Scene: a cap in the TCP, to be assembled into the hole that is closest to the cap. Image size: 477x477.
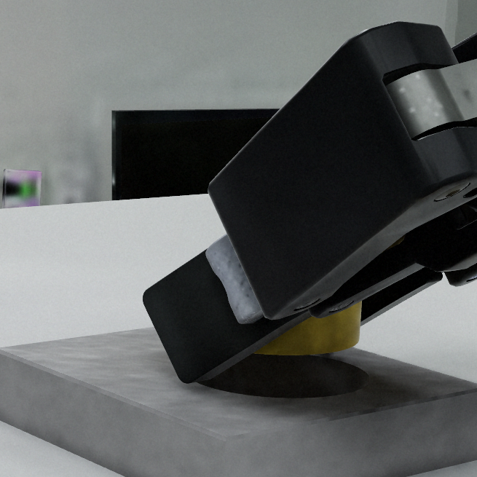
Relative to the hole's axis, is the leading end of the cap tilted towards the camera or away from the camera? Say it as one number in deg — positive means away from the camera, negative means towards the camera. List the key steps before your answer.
If it were straight, the cap would be seen about 77° from end-on
It's seen about 78° from end-on
Its tail end leans 78 - 77 = 1° away from the camera, so its leading end points towards the camera
Answer: -1
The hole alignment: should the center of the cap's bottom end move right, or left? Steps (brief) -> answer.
Leading end at [269, 335], hole at [276, 373]
Gap along the axis ≈ 8.2 mm
Pushed straight in, it lands at [267, 372]
Its miss has a component of 9.0 px left
Scale that way ≈ 4.66 px/mm
Offset = 9.0 / 4.66 = 1.9 mm
Answer: right
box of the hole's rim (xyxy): [184, 351, 370, 398]
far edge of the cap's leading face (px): [270, 317]
